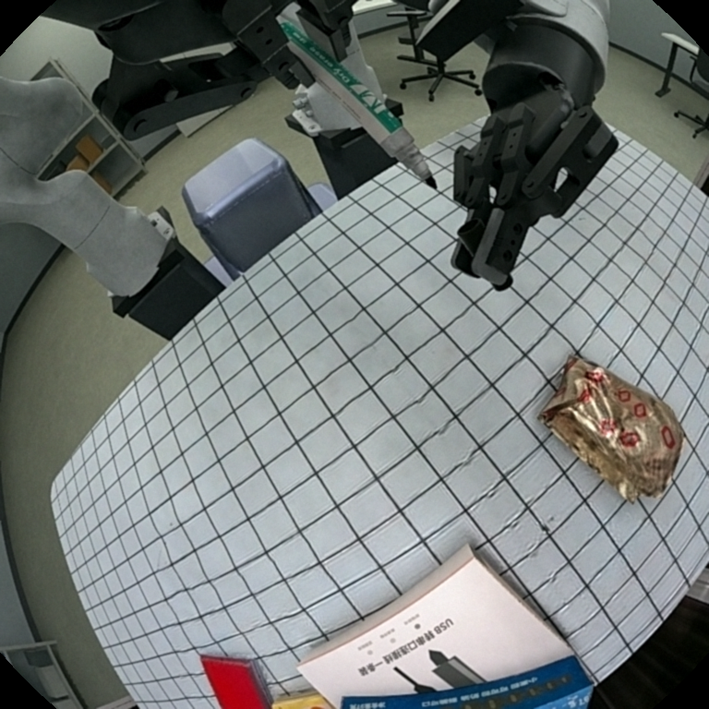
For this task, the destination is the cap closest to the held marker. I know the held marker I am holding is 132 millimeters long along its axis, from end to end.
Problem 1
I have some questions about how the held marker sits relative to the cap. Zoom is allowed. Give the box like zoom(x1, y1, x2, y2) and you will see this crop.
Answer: zoom(380, 140, 500, 260)
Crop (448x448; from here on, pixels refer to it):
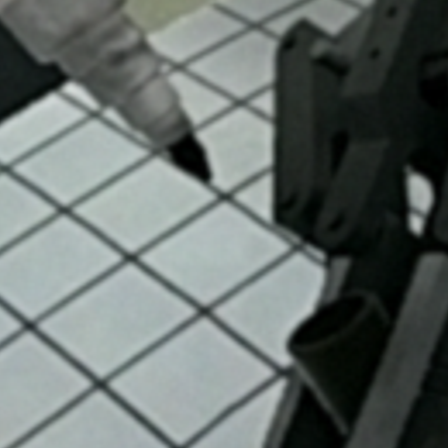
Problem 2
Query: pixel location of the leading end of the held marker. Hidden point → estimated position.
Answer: (210, 180)
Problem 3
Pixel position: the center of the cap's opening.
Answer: (328, 320)
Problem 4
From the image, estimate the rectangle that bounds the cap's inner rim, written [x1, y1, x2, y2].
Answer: [292, 295, 365, 347]
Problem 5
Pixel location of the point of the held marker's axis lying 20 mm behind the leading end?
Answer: (120, 71)
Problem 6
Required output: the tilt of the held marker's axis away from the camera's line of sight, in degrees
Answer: 81
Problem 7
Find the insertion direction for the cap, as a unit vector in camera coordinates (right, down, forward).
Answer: [0.65, 0.64, 0.42]
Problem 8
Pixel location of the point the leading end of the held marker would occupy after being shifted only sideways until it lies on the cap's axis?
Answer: (225, 173)
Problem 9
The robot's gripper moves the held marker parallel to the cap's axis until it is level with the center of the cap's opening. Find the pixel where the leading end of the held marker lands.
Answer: (312, 325)
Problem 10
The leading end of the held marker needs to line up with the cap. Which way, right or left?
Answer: Right
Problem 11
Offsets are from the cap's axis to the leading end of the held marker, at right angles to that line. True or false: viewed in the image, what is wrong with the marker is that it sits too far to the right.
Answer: False
